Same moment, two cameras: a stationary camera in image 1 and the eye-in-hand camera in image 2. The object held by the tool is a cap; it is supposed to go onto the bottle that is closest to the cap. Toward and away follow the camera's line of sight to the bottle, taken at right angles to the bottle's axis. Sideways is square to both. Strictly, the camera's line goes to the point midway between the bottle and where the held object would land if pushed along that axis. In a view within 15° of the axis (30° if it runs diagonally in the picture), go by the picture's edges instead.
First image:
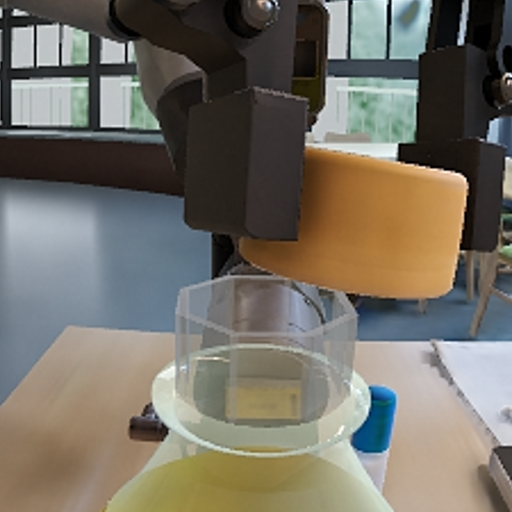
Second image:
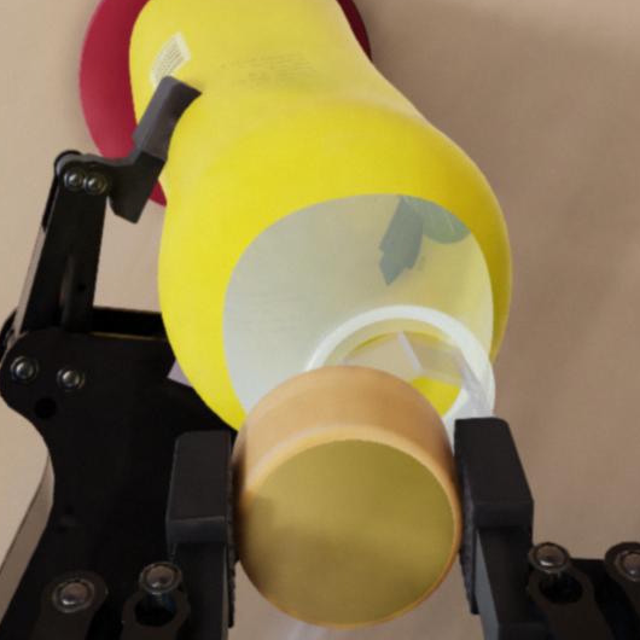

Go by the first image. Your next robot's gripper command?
Swing the cap's back end 6 degrees left and 5 degrees towards the camera, pivoting on its leading end. Move the cap 11.1 mm left and 5.7 mm towards the camera. Then slide it straight on.
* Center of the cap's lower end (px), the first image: [345, 268]
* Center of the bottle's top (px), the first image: [264, 301]
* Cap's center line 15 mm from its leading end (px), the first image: [362, 166]
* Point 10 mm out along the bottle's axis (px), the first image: [267, 231]
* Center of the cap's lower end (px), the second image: [341, 463]
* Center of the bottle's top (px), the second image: [419, 447]
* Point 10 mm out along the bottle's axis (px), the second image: [437, 485]
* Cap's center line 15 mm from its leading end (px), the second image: [349, 527]
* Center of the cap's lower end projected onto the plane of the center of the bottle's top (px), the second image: [336, 449]
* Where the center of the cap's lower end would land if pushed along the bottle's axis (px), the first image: [343, 293]
